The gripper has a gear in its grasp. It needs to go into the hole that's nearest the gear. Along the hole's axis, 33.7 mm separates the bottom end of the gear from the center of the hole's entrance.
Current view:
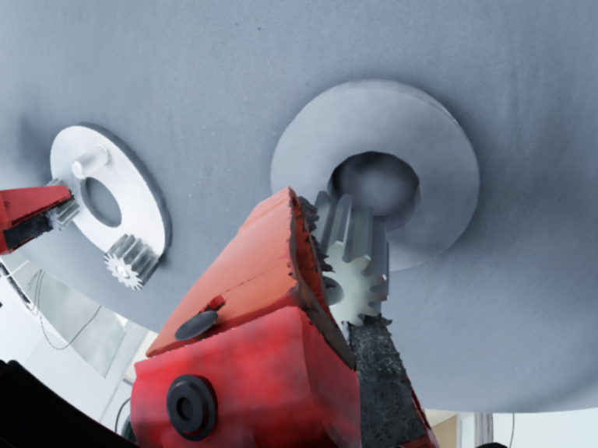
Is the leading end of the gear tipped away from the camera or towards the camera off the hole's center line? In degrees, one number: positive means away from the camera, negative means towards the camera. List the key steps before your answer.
Leading end at [330, 240]
10 mm back along its center line: [326, 258]
If it were straight, that would be at [326, 259]
The difference has a component of 0.6 px towards the camera
At about 2.07 px/mm, that's 0.6 / 2.07 = 0.3 mm
Its tail end leans asin(0.3 / 10) = 2° that way, so its leading end points away from the camera
Answer: 2

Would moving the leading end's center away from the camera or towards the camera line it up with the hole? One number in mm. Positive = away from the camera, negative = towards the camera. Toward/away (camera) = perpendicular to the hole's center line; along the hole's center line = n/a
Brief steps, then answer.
Leading end at [330, 240], hole at [374, 195]
Gap along the axis ≈ 33.7 mm
Pushed straight in, it lands at [342, 193]
Its miss has a component of 2.2 px away from the camera
Scale that way ≈ 1.87 px/mm
Offset = 2.2 / 1.87 = 1.2 mm
Answer: -1.2
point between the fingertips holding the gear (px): [317, 267]
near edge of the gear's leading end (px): [335, 190]
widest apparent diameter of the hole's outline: 95 px
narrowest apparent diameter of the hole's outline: 82 px
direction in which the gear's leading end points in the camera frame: [0.23, -0.58, 0.78]
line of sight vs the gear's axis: 40 degrees
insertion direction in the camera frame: [0.24, -0.60, 0.76]
